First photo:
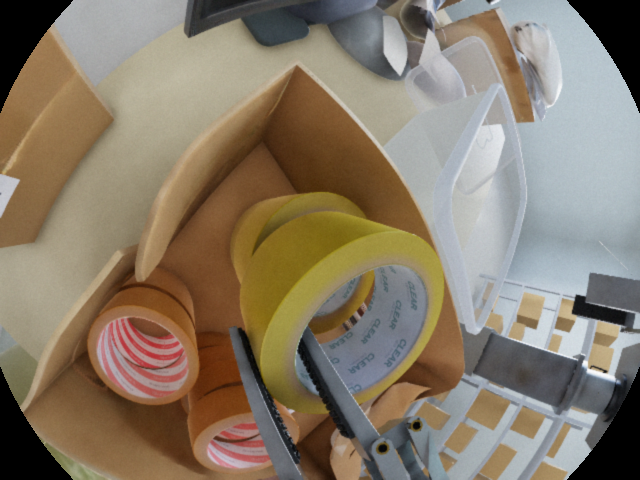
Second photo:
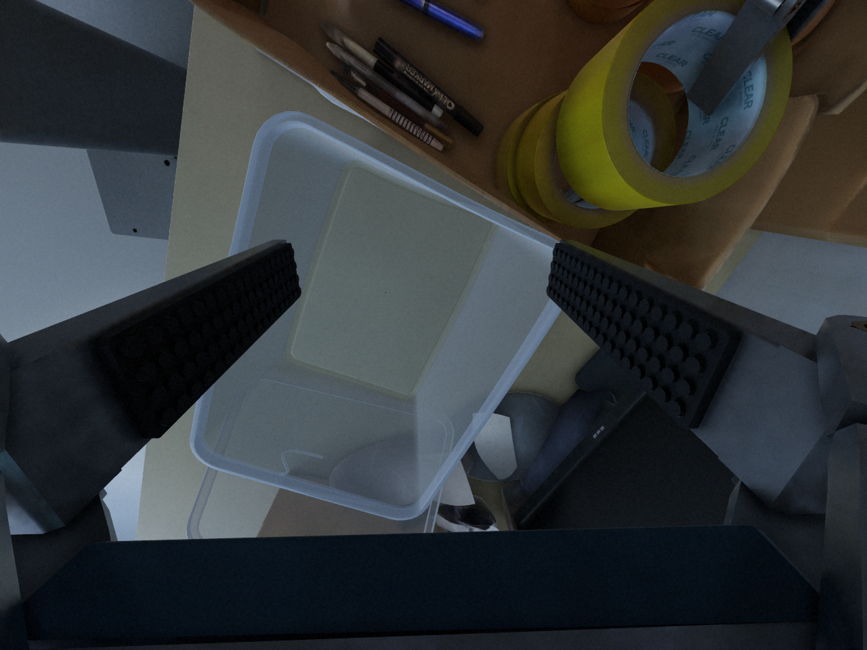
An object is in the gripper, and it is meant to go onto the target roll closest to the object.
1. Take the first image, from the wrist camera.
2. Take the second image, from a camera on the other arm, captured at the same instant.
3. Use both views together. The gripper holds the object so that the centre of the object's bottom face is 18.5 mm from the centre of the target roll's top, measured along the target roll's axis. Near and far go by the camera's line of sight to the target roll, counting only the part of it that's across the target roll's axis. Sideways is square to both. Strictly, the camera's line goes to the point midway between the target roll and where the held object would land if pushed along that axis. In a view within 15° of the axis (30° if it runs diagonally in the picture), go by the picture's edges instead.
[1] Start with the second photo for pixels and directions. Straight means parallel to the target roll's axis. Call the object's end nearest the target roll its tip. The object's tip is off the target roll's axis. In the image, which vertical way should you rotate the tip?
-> Up
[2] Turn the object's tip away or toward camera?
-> away
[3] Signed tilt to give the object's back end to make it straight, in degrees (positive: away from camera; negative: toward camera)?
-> -4°
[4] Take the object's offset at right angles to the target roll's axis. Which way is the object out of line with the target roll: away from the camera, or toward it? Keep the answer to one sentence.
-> It is out of line away from the camera.
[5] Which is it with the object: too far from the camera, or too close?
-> Too far from the camera, 8.7 mm.
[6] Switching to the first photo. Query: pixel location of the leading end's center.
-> (322, 293)
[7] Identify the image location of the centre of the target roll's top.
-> (323, 267)
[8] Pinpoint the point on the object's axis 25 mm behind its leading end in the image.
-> (339, 309)
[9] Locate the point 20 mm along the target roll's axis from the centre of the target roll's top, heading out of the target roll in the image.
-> (338, 273)
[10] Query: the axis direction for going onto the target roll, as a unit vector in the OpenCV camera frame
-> [-0.52, -0.12, 0.85]
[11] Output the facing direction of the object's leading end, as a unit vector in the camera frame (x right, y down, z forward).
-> [-0.42, -0.24, 0.87]
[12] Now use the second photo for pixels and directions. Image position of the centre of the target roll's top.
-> (604, 156)
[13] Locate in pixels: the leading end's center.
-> (629, 130)
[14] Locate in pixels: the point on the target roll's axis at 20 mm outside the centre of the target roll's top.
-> (617, 155)
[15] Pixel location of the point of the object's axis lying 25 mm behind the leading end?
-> (653, 119)
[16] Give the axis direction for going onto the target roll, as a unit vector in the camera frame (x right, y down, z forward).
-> [-0.03, -0.43, 0.90]
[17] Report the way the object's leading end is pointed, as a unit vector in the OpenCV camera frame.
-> [-0.08, -0.28, 0.96]
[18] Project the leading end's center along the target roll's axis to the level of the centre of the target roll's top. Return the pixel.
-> (616, 133)
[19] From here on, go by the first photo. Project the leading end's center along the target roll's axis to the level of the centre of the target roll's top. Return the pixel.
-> (309, 285)
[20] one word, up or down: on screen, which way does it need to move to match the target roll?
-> up
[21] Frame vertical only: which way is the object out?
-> Toward the bottom
